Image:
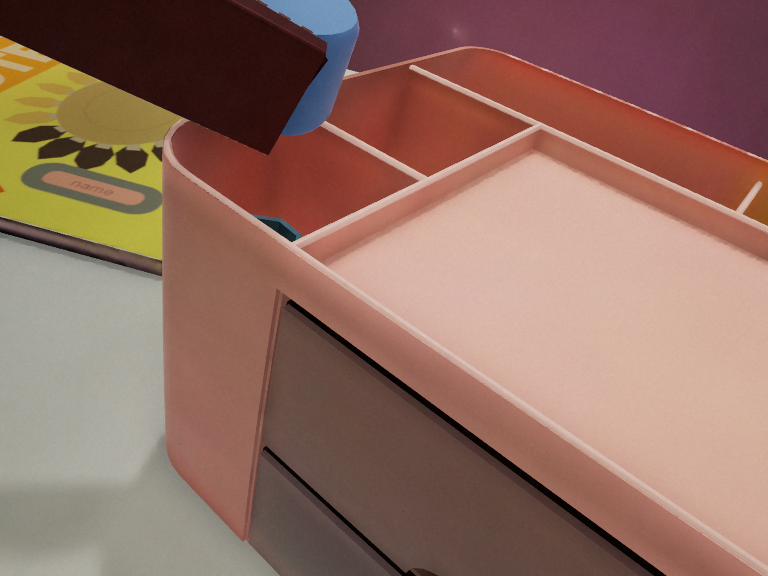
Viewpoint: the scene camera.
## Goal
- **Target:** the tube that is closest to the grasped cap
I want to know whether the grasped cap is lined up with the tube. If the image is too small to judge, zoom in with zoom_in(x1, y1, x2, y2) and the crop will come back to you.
zoom_in(110, 0, 470, 360)
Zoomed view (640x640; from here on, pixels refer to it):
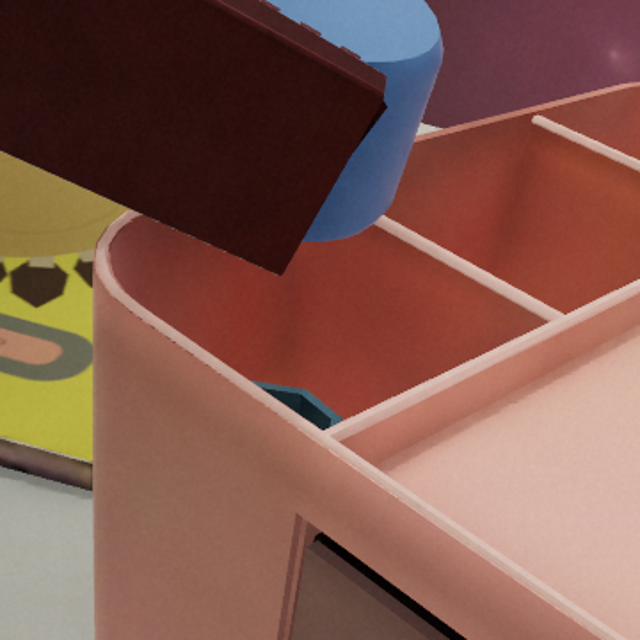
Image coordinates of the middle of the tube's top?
(265, 423)
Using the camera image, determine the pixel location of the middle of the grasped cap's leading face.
(278, 177)
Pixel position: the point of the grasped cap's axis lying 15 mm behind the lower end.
(302, 50)
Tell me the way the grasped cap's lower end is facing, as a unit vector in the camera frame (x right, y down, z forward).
[-0.30, 0.66, 0.69]
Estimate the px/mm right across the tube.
7.8
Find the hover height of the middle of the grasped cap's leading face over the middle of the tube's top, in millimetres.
33
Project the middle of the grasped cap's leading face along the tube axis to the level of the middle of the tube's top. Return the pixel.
(261, 420)
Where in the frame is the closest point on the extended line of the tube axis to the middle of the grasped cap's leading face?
(283, 180)
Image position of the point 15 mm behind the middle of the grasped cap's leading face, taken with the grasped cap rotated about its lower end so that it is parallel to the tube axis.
(288, 39)
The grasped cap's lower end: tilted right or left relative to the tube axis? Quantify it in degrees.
6 degrees left
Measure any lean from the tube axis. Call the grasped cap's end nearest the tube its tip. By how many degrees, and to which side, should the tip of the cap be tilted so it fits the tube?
6° to the right
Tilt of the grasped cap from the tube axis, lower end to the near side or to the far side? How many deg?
8 degrees to the far side
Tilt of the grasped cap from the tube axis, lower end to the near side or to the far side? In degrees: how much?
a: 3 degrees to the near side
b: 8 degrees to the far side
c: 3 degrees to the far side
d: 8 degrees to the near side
b
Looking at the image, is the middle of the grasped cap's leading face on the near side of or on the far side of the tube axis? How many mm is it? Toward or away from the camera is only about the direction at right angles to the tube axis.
1 mm to the far side
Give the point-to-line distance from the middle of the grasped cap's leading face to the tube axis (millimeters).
1
